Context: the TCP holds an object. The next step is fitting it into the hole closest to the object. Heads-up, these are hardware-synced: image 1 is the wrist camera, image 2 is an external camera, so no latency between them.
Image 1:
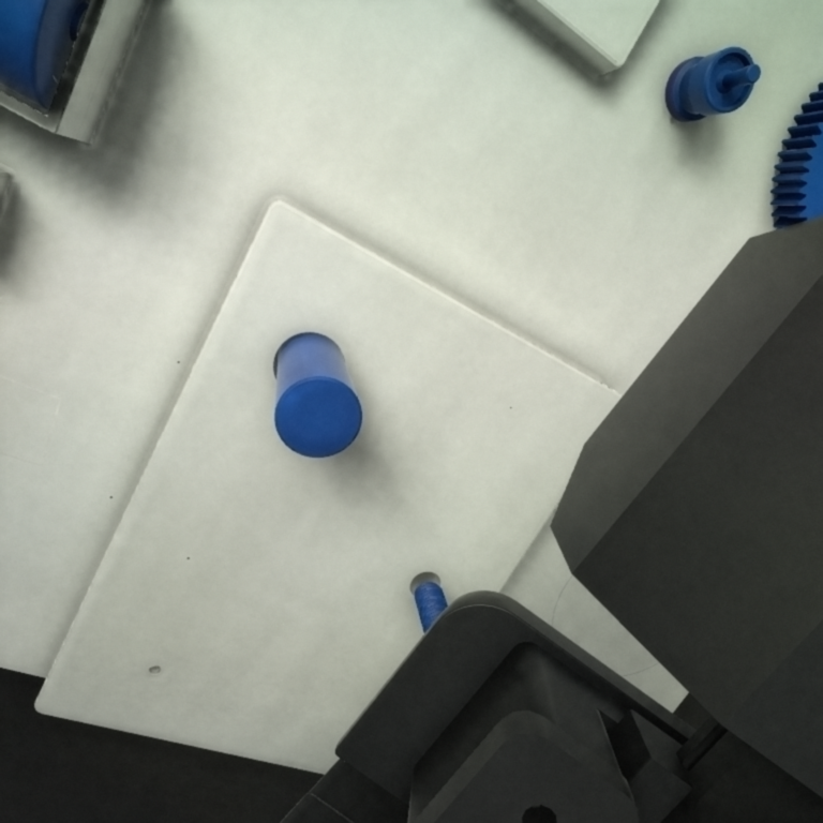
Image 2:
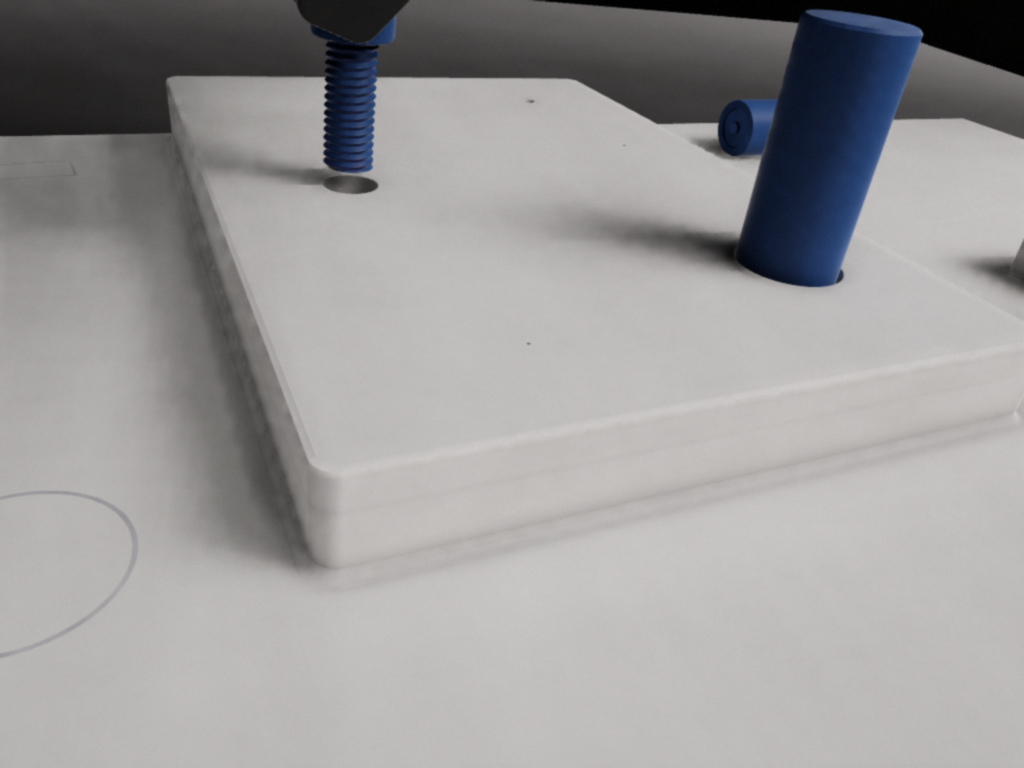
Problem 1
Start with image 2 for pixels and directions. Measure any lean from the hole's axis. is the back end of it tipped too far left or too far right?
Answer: right

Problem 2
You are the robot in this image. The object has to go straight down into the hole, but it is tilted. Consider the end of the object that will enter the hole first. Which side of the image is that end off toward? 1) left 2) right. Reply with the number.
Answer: 1
